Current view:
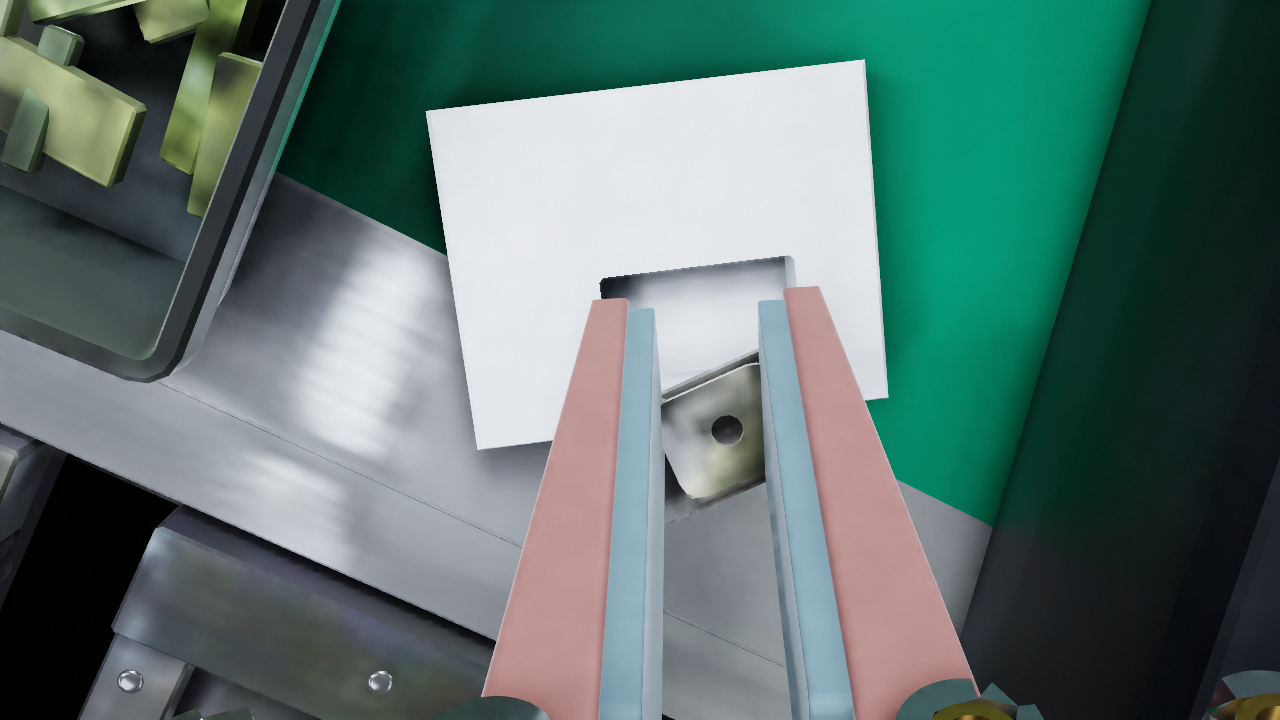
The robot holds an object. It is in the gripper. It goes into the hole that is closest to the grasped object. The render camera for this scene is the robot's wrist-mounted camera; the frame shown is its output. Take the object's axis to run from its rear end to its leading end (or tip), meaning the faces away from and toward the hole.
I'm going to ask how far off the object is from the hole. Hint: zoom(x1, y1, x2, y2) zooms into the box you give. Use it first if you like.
zoom(550, 90, 990, 530)
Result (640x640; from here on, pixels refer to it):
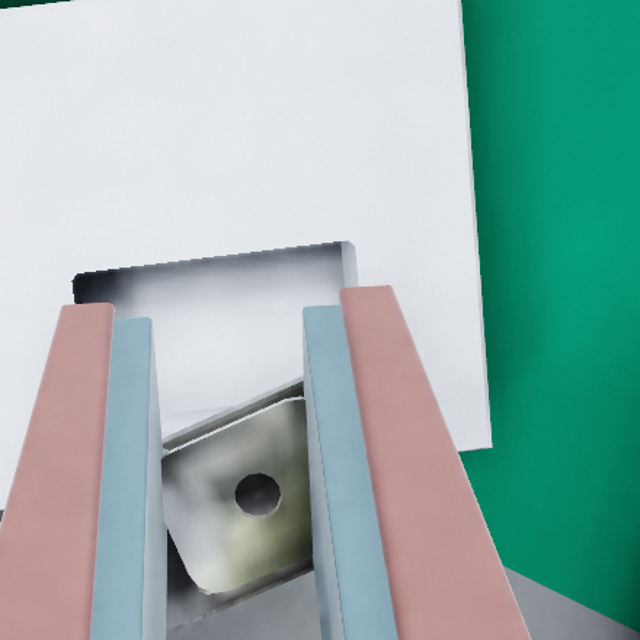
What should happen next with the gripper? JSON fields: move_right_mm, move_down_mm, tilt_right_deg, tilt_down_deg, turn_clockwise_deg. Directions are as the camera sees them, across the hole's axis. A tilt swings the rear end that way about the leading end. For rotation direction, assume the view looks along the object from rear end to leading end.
{"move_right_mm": -0.2, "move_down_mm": -9.6, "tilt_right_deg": 7, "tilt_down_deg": 7, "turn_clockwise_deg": 18}
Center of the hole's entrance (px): (222, 341)
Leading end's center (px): (251, 492)
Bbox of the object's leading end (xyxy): [79, 352, 425, 629]
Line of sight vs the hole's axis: 12°
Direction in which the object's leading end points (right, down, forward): [0.06, -0.09, 0.99]
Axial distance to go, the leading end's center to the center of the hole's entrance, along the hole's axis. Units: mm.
Can't tell exactly when looking along the axis: probably 14 to 31 mm. A look from the side would help.
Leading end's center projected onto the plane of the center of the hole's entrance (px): (222, 433)
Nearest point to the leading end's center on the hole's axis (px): (251, 386)
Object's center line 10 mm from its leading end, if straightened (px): (267, 525)
